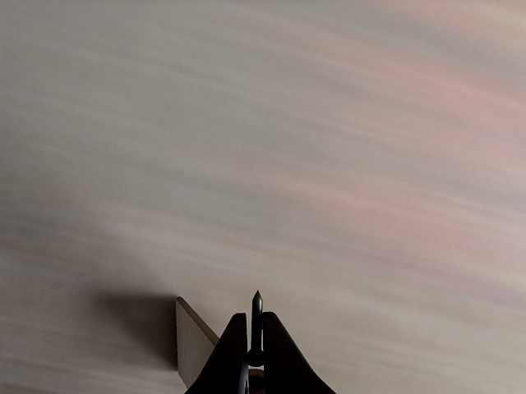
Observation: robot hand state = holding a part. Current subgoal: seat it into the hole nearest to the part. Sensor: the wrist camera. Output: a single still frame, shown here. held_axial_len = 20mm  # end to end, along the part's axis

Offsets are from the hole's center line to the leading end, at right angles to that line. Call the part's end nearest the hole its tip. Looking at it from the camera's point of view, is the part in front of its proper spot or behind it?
front

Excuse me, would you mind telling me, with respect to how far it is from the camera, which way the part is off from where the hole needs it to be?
Too near the camera
